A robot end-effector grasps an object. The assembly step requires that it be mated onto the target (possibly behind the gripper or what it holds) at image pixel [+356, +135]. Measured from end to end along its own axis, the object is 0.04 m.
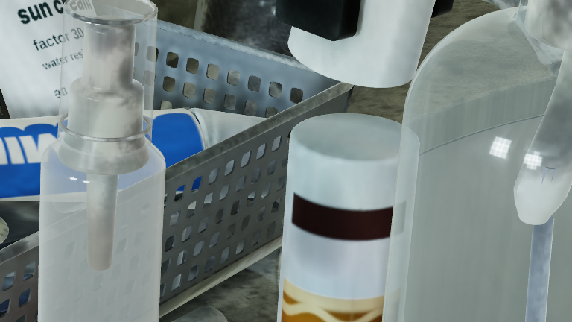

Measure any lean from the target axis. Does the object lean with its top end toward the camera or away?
toward
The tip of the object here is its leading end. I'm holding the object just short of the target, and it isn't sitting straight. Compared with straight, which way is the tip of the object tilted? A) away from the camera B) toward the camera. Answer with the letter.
A
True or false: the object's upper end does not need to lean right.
true
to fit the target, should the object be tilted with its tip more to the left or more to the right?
right
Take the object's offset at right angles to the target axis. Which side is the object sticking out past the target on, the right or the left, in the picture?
left
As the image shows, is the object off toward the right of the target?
No
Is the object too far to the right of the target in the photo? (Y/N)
N
